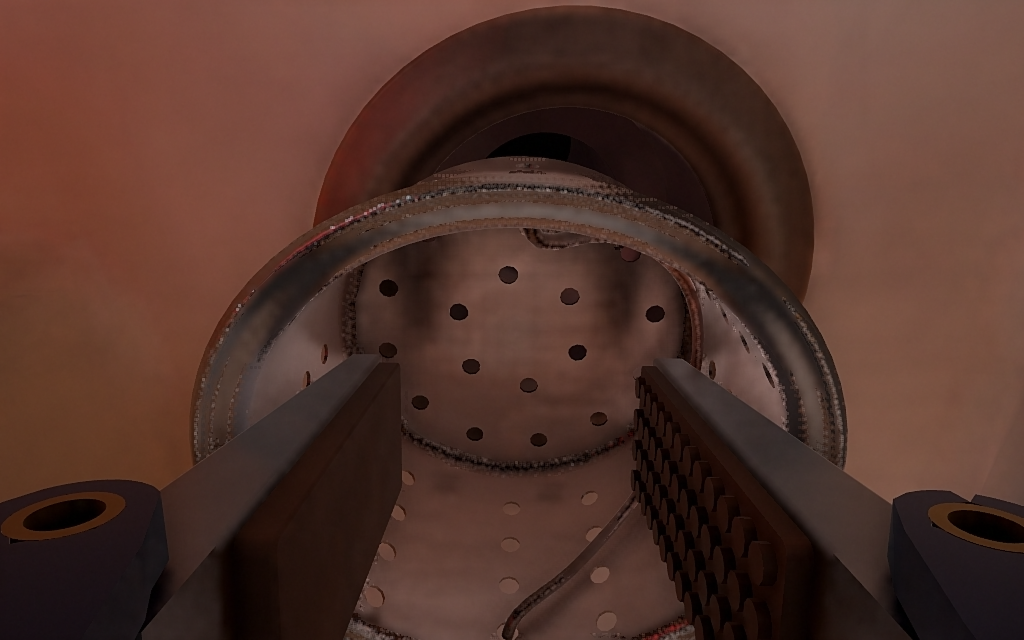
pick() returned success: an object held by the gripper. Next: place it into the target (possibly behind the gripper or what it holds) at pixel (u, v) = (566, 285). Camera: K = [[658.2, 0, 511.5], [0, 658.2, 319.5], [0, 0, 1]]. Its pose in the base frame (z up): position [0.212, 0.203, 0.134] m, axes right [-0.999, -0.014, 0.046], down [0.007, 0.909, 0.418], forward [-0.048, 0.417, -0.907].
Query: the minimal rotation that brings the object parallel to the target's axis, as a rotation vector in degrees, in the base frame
[3, -4, 0]

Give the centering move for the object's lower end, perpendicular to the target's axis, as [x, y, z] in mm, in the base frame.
[-12.5, 3.6, 0.0]

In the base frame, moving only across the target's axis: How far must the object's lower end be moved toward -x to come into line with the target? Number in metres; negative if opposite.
0.0125

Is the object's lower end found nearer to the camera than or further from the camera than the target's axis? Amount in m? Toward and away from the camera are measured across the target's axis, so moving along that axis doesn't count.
nearer, 0.0065 m

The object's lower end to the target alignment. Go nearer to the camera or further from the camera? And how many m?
further, 0.0065 m

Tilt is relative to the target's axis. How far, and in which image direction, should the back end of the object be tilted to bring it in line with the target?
4° to the right

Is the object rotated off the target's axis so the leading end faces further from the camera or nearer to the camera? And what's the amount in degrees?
nearer, 2°

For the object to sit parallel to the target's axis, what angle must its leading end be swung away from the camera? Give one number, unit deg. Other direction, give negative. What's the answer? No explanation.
2

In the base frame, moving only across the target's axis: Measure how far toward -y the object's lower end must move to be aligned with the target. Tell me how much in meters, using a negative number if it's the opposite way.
-0.0036
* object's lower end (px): (519, 331)
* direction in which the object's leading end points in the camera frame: [0.02, -0.46, 0.89]
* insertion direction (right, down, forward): [-0.05, -0.42, 0.91]
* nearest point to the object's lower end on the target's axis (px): (587, 348)
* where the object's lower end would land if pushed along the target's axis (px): (511, 270)
